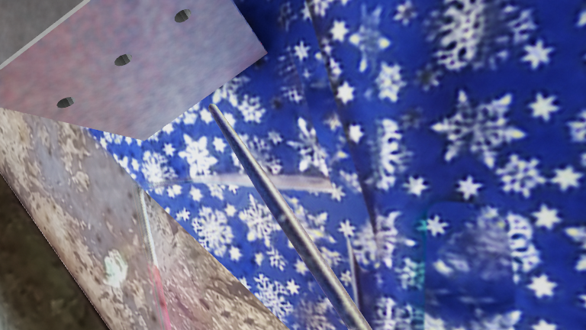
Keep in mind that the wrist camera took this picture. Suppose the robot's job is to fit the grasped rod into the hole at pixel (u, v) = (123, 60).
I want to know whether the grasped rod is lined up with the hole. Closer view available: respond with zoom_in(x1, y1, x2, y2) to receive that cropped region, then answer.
zoom_in(60, 10, 310, 260)
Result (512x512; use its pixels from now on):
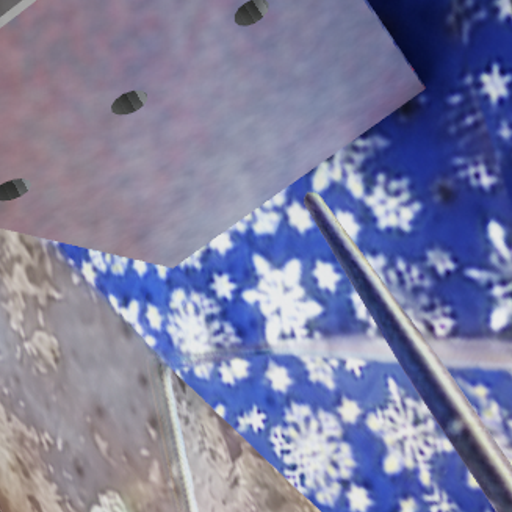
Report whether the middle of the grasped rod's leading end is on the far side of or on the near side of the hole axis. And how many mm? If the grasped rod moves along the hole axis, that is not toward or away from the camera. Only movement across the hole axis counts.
Far side, 0.8 mm
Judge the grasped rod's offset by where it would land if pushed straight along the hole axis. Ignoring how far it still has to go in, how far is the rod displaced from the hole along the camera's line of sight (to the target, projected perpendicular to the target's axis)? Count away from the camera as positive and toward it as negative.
+0.8 mm
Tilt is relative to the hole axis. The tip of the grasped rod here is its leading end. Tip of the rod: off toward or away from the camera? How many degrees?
Away, 6°
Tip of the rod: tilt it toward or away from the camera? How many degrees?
Toward, 6°
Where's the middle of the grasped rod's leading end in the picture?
(307, 192)
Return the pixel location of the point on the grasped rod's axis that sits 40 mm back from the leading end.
(467, 433)
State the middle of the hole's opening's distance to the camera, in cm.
13.1 cm
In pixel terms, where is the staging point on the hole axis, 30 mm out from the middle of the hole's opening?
(237, 281)
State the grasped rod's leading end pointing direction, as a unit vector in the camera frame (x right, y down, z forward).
[-0.55, -0.80, 0.25]
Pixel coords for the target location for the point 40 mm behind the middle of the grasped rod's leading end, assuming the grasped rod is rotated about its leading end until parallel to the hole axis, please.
(463, 439)
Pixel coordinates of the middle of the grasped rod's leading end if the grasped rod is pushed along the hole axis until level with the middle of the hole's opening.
(221, 57)
